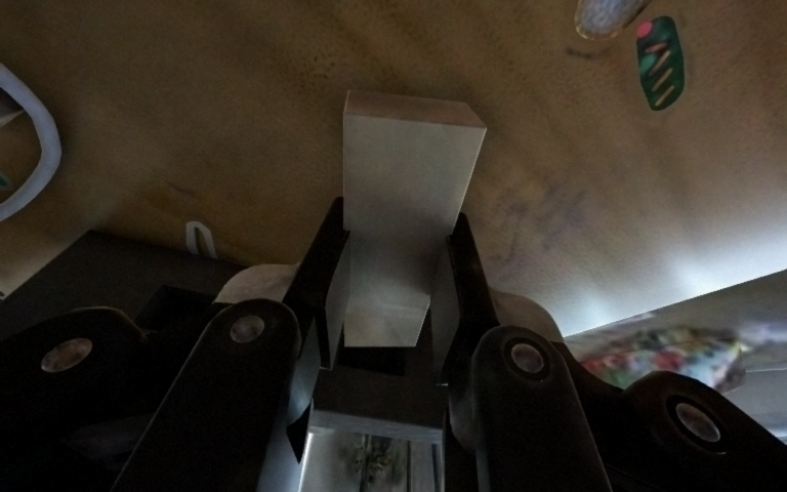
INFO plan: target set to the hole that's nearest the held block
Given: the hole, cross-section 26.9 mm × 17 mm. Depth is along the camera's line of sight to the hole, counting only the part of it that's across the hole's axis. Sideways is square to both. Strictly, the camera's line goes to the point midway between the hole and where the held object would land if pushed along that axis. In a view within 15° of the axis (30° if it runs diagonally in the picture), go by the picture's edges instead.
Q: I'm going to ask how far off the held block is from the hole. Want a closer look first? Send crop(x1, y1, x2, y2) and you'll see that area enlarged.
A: crop(240, 92, 640, 492)
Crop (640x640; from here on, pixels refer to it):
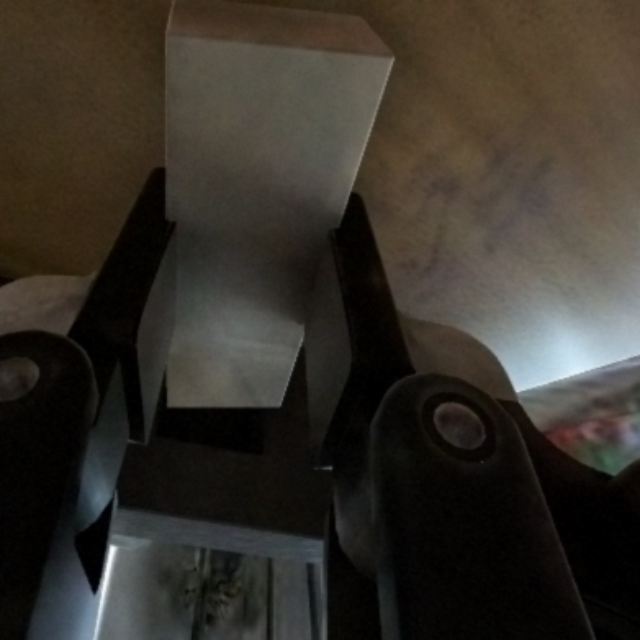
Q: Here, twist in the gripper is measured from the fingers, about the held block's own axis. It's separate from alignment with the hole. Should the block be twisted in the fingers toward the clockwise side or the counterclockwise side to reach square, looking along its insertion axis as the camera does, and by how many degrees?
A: the clockwise side, 8 degrees
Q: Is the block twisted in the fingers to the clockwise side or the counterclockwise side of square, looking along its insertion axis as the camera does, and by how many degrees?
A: the counterclockwise side, 8 degrees
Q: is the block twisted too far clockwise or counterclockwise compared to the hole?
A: counterclockwise
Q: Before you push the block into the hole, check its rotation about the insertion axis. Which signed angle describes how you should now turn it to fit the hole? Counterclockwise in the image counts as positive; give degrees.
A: -7°
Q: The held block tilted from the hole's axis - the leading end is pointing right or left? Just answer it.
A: right
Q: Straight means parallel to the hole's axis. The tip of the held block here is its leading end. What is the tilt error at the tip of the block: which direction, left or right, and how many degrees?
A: Right, 12°
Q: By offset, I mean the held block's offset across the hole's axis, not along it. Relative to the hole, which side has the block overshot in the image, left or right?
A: Left
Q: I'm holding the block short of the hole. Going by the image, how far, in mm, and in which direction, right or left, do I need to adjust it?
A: 2 mm, right
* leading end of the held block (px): (223, 378)
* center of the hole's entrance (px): (214, 411)
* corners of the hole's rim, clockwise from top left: (168, 370), (265, 390), (263, 455), (155, 435)
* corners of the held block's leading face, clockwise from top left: (170, 350), (273, 351), (280, 408), (166, 408)
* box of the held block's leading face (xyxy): [166, 350, 280, 408]
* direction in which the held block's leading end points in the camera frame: [-0.11, 0.74, 0.66]
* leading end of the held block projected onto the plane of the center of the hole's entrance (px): (204, 409)
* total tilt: 12°
